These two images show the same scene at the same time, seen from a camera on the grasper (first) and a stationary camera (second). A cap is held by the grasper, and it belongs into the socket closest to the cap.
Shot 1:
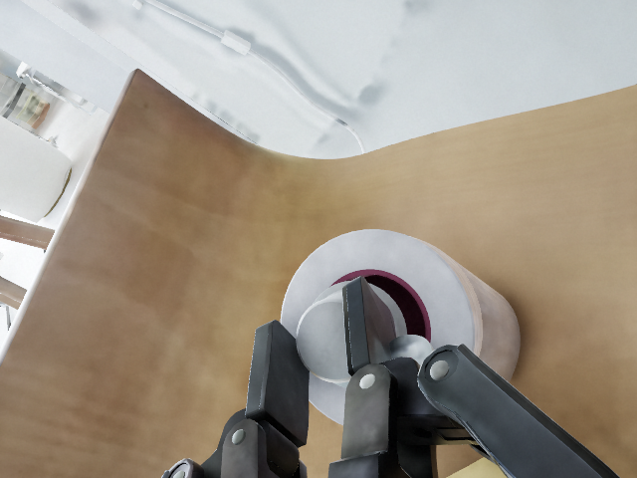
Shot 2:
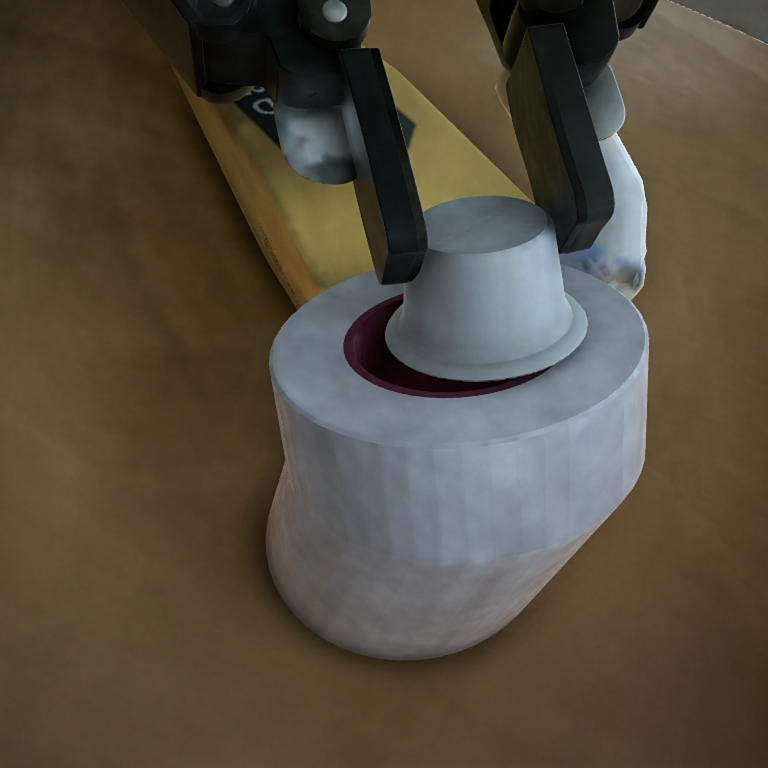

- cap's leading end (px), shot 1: x=354, y=334
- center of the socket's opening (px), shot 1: x=370, y=330
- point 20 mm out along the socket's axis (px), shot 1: x=351, y=335
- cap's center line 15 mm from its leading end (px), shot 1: x=340, y=338
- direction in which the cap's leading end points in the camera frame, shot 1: [0.38, 0.08, 0.92]
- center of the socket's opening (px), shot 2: x=455, y=336
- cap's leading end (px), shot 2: x=485, y=328
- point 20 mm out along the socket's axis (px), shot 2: x=448, y=242
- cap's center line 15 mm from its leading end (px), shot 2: x=480, y=259
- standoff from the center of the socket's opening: 0.8 mm
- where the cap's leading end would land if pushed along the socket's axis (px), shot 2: x=485, y=332
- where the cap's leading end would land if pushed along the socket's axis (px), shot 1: x=355, y=334
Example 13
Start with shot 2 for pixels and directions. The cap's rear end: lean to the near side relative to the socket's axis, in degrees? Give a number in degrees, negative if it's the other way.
0
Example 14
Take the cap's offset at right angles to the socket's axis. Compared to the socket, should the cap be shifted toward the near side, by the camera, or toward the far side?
Toward the near side, 0.7 mm.
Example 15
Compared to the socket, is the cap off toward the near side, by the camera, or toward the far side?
Toward the far side, 0.7 mm.
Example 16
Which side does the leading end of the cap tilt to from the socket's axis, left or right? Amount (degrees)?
1 degree right
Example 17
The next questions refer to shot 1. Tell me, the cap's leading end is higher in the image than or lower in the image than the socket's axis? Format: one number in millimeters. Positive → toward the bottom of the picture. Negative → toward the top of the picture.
0.0
